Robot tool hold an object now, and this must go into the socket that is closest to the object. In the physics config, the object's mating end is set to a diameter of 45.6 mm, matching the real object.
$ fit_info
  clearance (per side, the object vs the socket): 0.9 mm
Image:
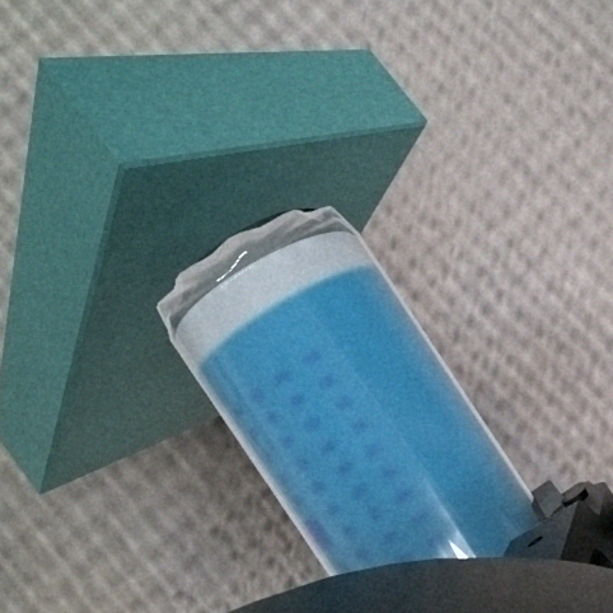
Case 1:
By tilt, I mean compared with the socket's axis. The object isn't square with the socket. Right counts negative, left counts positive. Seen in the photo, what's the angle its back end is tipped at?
4°
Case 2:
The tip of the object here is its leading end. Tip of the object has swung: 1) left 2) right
2
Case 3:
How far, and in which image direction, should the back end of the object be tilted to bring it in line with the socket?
4° to the right
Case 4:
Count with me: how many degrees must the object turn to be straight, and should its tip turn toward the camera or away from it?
8 degrees, away from the camera.
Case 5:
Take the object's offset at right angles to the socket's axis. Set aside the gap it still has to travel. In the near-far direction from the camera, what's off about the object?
It's too near the camera.
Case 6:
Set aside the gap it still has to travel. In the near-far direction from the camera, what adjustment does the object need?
Move it farther from the camera.
